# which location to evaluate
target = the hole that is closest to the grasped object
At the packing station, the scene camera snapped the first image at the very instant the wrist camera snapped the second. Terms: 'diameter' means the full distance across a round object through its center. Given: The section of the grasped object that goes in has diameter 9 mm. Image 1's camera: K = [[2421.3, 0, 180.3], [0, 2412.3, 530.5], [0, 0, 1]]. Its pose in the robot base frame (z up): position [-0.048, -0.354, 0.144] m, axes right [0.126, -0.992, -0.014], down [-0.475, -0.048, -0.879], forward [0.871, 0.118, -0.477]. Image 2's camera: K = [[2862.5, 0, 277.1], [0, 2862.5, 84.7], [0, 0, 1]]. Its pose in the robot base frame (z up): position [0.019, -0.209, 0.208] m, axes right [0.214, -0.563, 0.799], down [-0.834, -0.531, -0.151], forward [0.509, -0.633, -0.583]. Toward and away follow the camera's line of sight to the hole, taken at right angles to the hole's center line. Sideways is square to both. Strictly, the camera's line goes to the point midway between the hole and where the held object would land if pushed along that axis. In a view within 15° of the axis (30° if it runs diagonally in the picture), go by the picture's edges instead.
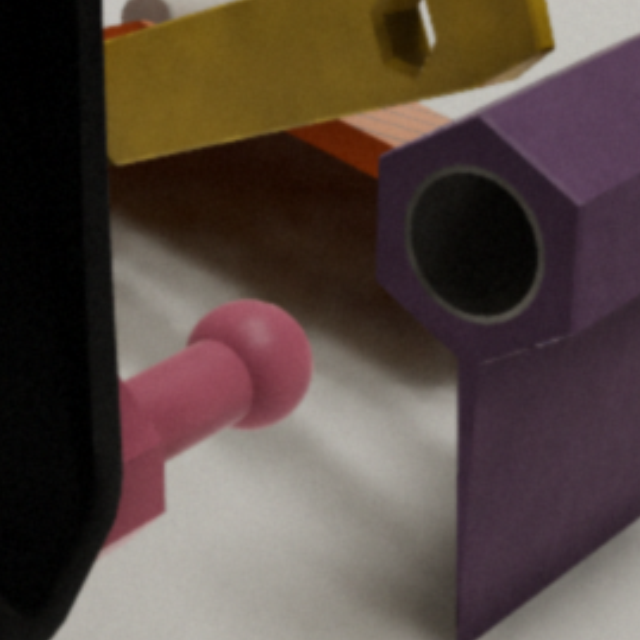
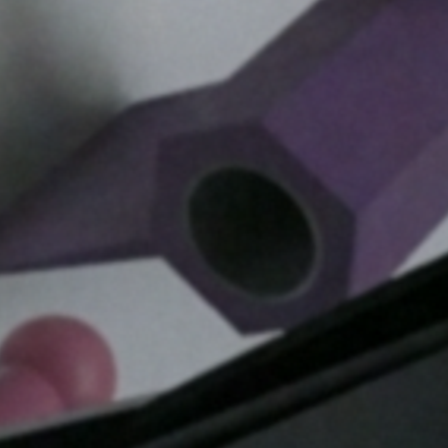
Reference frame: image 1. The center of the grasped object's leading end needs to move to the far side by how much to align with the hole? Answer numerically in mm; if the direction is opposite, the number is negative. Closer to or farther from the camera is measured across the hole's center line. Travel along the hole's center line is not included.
-2
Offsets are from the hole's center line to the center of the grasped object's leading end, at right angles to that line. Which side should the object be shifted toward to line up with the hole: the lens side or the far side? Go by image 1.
the lens side
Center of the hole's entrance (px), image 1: (473, 245)
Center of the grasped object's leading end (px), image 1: (286, 343)
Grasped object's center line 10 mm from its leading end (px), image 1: (197, 392)
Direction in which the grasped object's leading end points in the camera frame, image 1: [0.63, -0.38, 0.68]
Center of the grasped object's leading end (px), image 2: (87, 345)
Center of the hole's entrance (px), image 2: (250, 232)
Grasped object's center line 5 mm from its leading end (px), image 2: (49, 381)
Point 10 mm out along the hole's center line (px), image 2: (185, 296)
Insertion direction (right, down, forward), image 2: [0.48, -0.43, 0.77]
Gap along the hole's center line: 21 mm
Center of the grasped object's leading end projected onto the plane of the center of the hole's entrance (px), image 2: (228, 211)
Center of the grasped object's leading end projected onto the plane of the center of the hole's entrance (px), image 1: (450, 255)
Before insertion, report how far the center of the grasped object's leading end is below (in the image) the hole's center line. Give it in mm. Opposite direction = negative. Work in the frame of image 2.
-2
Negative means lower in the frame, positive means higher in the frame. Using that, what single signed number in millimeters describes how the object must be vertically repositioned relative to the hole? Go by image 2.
-2 mm
